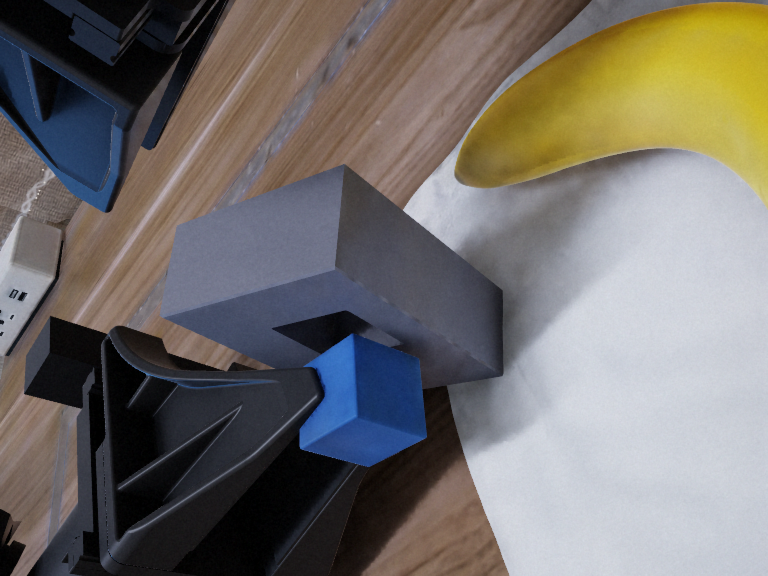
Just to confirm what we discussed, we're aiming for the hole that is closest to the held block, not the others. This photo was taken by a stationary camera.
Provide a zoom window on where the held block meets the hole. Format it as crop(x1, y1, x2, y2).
crop(190, 160, 530, 500)
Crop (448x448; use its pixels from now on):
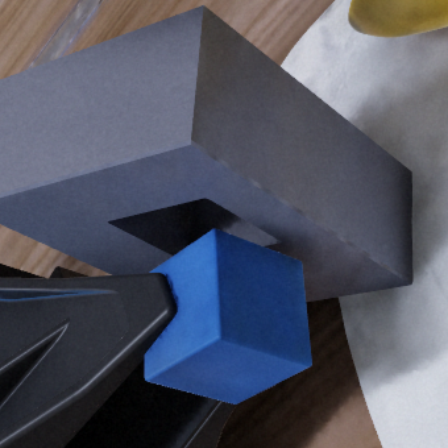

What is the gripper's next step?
Tilt the held block's rear end 6° to the left and 9° away from the viewer, pivoting on its leading end. Turn it 14° clockwise, as seen from its rear end. Move the held block 6.8 mm to the left and 6.2 mm toward the viewer. Then slide it straight in.

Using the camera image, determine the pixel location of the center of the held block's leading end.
(222, 267)

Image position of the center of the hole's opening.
(195, 232)

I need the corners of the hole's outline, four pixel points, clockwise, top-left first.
(105, 221), (206, 197), (282, 242), (185, 262)

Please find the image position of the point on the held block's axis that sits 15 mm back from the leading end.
(226, 328)

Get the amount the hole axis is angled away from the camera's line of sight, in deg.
68

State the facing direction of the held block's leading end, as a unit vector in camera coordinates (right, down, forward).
[-0.06, -0.83, 0.56]

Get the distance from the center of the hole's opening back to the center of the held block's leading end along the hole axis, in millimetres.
5.5

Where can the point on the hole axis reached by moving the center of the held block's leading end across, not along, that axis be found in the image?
(193, 255)

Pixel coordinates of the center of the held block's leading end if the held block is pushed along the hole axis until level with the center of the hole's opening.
(224, 244)
